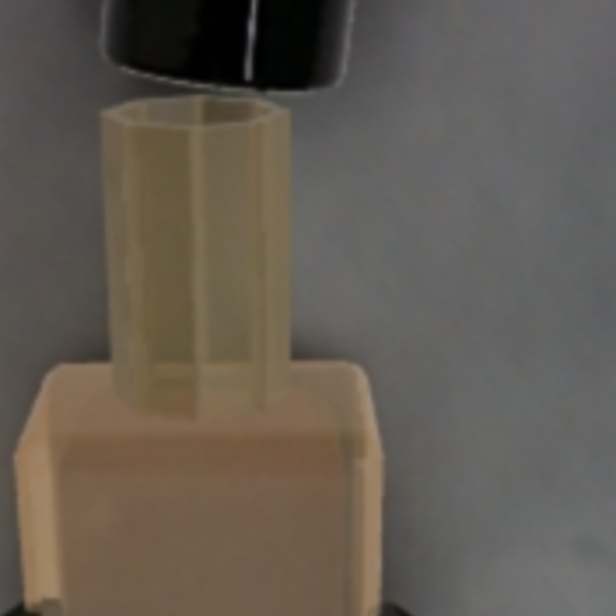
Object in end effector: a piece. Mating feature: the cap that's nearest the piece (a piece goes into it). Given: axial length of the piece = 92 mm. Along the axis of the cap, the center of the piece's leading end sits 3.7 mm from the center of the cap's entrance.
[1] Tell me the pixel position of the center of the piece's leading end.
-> (195, 111)
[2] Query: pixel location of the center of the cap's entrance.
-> (222, 71)
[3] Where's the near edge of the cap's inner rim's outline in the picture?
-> (221, 88)
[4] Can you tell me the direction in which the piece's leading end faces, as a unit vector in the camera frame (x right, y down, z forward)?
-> [-0.01, -0.94, -0.35]
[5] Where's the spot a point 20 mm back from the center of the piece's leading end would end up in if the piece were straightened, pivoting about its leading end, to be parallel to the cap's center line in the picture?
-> (174, 325)
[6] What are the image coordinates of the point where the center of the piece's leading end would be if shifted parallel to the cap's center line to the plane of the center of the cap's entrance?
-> (199, 69)
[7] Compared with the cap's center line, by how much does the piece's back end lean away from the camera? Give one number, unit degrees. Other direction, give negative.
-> 0.1
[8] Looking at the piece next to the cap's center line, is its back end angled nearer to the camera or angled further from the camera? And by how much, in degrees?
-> 0.1 degrees further
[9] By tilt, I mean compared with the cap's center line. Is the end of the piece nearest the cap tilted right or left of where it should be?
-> left
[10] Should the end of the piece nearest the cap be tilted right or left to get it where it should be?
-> right
